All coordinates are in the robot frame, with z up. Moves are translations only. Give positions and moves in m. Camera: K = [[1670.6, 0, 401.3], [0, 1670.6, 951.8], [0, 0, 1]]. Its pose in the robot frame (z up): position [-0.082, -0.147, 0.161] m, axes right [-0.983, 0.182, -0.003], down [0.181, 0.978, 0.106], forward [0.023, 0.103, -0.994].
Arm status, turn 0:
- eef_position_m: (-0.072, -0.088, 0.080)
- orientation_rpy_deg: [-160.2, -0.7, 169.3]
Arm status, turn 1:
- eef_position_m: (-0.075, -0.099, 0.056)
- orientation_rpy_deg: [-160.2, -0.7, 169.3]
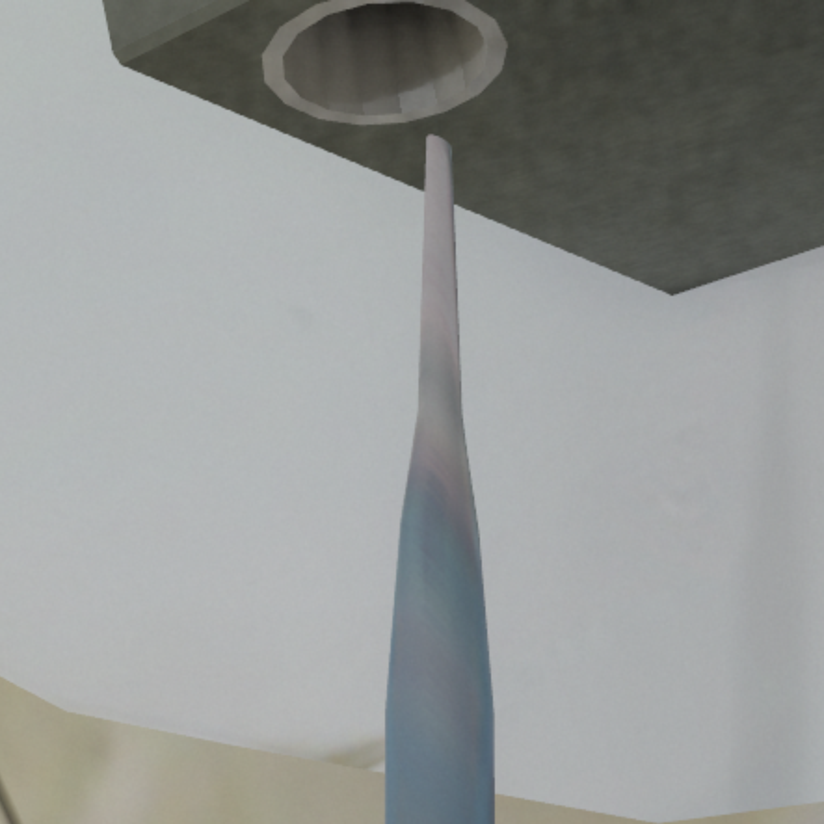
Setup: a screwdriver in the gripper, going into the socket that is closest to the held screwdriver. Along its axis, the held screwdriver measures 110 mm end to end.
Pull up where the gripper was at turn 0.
(-0.072, -0.088, 0.080)

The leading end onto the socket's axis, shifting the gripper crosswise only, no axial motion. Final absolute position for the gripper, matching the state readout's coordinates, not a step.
(-0.073, -0.099, 0.057)
